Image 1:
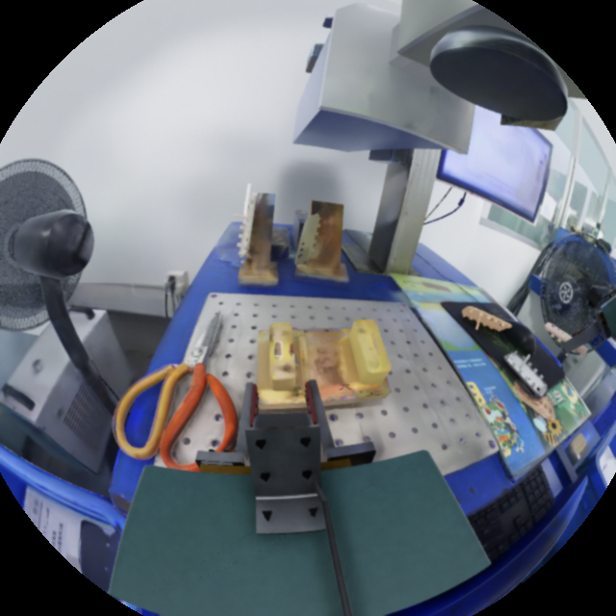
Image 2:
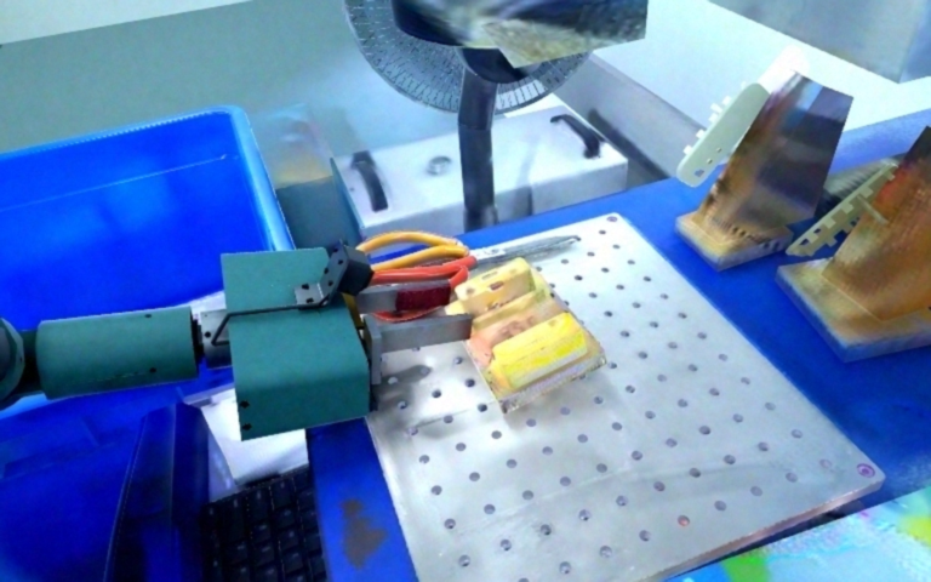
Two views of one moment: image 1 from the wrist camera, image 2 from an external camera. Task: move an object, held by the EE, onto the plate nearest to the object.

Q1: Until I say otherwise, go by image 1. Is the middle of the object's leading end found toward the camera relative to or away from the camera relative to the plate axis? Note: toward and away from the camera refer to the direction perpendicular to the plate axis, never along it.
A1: Toward
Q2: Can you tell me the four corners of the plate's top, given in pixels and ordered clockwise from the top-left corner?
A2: (208, 292), (405, 302), (500, 449), (147, 494)
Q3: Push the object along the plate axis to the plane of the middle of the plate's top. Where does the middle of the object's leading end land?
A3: (317, 380)
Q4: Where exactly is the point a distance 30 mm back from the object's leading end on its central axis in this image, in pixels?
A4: (324, 349)
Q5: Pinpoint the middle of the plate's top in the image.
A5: (332, 366)
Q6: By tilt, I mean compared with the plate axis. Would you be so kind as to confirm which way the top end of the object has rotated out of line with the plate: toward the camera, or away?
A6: Toward
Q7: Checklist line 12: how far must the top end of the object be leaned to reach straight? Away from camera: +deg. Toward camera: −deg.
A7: 12°
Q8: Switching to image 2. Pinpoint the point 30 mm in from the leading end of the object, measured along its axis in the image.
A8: (511, 307)
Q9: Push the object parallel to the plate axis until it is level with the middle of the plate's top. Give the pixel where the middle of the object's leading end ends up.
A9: (522, 357)
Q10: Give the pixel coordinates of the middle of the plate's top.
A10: (556, 367)
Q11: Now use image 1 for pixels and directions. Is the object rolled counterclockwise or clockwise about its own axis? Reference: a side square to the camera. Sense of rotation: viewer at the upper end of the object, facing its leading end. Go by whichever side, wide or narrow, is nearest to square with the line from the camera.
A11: Counterclockwise
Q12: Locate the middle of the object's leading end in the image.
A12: (320, 368)
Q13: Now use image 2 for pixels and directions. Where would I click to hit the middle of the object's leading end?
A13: (521, 339)
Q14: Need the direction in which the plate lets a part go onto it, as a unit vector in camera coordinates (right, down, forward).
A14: [0.07, 0.77, 0.63]
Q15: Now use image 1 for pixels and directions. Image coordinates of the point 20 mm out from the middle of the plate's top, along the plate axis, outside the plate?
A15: (336, 352)
